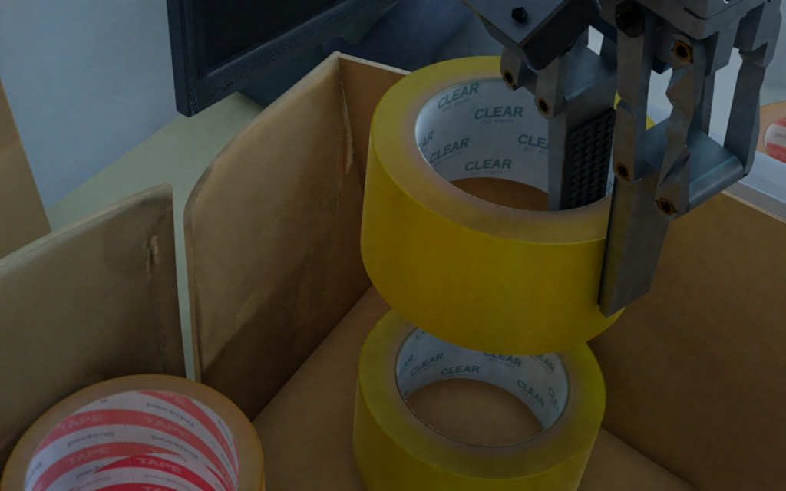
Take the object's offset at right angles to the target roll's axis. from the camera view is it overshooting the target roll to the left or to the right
to the left
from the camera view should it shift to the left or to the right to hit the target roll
to the right
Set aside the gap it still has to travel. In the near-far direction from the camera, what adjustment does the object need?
Move it nearer the camera.
